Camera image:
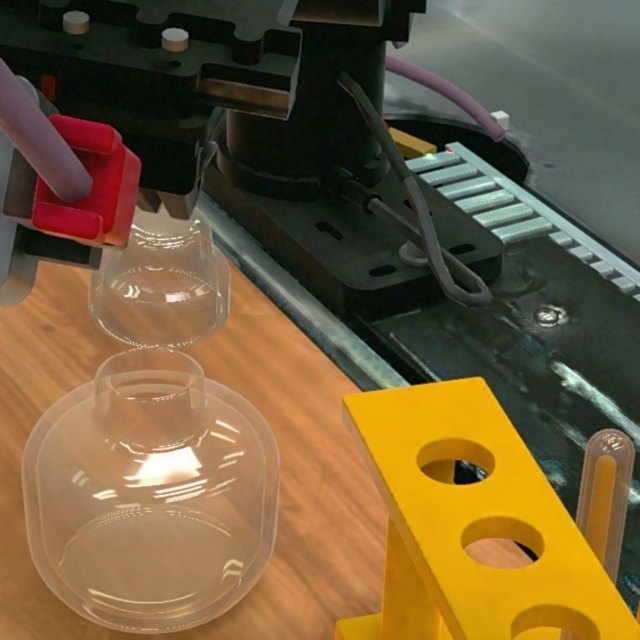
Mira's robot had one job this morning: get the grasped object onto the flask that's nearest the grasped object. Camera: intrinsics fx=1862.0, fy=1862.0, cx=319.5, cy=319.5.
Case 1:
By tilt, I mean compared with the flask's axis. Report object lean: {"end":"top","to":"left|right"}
{"end":"top","to":"right"}
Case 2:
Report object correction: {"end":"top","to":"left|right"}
{"end":"top","to":"left"}
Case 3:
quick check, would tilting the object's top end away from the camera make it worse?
no
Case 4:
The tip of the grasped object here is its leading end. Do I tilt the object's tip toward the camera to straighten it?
Yes.
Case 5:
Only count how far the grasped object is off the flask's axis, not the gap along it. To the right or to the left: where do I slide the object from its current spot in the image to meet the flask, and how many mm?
To the left, 2.8 mm
